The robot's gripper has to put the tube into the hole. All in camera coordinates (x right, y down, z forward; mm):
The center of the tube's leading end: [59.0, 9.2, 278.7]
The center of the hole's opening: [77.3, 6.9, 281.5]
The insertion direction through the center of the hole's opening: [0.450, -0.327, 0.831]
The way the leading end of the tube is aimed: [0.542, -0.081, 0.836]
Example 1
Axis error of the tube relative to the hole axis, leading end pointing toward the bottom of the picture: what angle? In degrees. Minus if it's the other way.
13

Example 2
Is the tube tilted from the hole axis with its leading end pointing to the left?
no

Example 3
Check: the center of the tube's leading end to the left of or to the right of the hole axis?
left
